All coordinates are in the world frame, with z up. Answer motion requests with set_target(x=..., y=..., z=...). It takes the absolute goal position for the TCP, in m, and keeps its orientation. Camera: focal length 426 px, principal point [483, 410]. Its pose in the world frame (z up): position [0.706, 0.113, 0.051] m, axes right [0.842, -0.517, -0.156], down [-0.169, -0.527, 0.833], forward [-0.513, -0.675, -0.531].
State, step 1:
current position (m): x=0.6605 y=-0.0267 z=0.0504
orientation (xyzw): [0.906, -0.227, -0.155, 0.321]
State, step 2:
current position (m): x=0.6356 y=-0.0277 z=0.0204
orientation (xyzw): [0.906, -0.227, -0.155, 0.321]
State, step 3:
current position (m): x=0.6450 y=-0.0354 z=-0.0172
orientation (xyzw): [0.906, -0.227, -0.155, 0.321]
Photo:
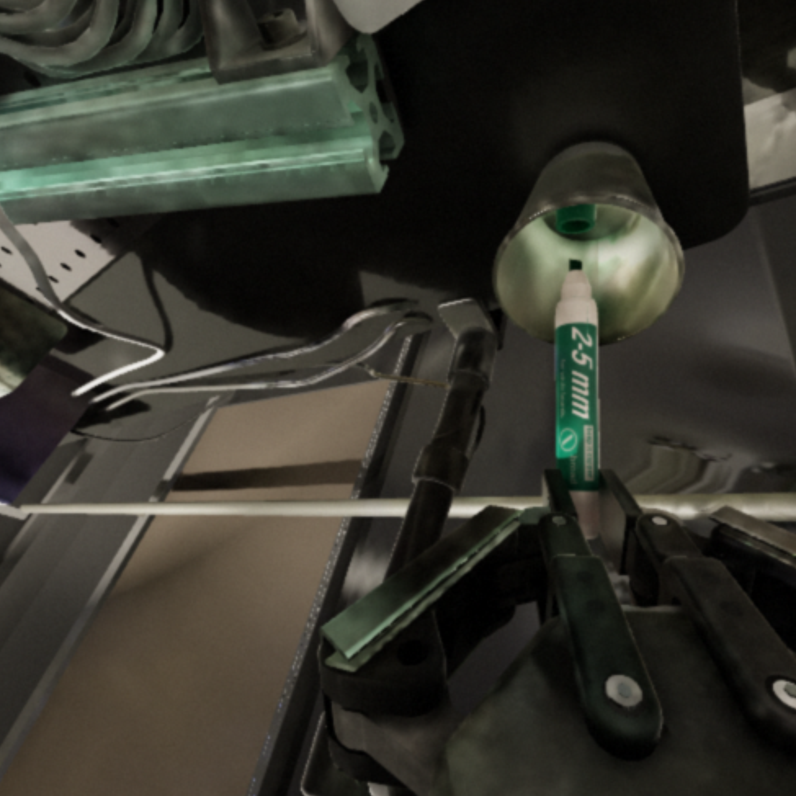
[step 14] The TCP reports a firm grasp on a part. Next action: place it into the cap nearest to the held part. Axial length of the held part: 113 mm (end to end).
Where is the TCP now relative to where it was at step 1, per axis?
x=-0.0155 y=-0.0087 z=-0.0676
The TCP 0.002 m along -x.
set_target(x=0.6430, y=-0.0354, z=-0.0172)
